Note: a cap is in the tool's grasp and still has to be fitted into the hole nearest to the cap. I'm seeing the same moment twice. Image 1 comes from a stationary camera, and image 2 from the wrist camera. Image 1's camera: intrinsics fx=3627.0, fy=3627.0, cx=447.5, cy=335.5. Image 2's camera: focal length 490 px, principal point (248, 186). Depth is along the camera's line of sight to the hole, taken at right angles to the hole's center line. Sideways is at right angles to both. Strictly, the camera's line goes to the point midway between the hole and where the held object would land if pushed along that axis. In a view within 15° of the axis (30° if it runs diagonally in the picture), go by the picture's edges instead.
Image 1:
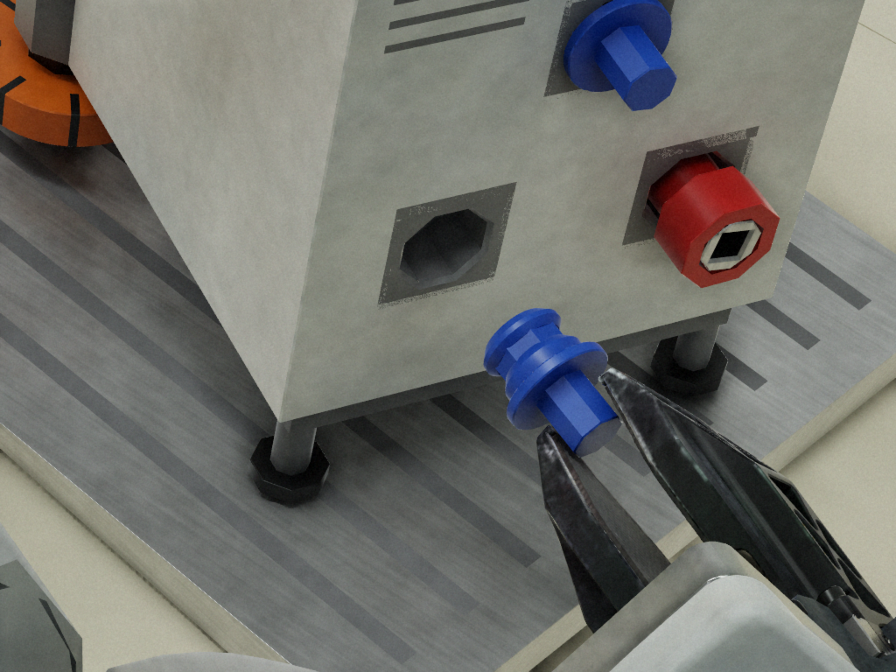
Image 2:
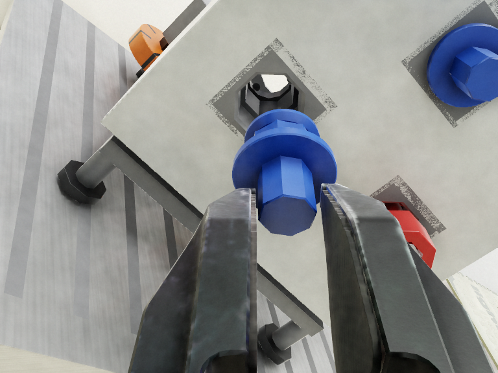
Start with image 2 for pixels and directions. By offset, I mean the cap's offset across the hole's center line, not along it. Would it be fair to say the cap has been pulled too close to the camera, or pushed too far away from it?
pulled

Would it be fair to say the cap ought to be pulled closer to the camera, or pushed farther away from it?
pushed

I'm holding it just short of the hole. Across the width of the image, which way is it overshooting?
To the right.

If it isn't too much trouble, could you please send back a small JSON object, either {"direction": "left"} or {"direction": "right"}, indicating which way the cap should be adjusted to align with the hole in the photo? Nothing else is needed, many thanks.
{"direction": "left"}

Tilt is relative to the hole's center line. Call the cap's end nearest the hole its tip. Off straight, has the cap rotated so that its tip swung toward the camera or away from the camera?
Toward the camera
